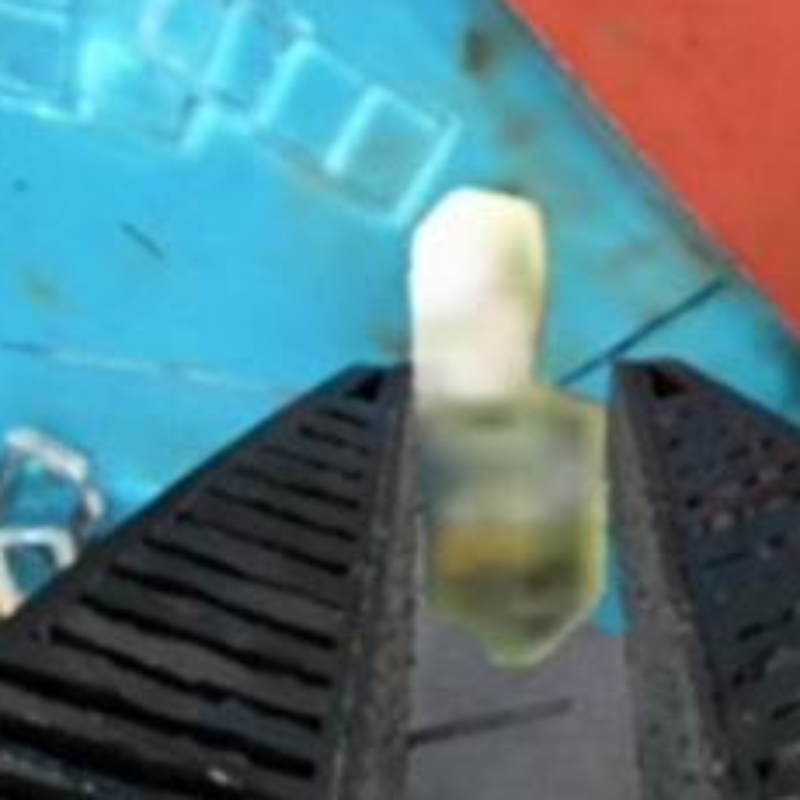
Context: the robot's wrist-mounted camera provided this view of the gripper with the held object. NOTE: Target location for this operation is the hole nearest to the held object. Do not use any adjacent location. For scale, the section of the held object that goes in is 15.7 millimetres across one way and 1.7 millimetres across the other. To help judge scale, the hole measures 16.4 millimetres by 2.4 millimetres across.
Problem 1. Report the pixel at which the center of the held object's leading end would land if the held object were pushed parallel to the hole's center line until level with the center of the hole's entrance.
(532, 717)

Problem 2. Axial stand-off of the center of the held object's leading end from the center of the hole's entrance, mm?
6.0 mm

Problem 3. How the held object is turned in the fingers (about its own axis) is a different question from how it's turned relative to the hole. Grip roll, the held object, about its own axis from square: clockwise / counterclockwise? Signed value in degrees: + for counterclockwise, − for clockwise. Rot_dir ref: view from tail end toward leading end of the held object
3

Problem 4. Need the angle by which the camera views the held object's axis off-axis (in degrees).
48

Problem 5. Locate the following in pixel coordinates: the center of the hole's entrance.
(482, 723)

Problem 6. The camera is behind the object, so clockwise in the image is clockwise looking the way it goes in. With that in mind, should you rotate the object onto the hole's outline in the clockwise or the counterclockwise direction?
Rotate it in the counterclockwise direction.

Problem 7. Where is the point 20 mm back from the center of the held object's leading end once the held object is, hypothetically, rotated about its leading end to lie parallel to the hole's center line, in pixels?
(494, 461)

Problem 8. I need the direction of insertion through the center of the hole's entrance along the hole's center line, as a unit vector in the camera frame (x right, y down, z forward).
[0.15, 0.86, 0.48]

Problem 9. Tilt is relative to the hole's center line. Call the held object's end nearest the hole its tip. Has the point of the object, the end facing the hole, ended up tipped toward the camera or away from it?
Away from it

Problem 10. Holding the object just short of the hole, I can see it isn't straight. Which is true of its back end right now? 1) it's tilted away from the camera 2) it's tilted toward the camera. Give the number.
2

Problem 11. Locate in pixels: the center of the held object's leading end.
(524, 662)

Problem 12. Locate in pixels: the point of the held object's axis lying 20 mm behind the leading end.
(494, 477)

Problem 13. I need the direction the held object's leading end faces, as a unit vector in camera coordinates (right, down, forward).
[0.15, 0.80, 0.58]

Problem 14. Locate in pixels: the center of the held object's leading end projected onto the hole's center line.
(473, 669)

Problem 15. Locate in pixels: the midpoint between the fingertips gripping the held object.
(512, 393)

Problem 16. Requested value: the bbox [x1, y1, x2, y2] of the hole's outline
[392, 699, 572, 749]
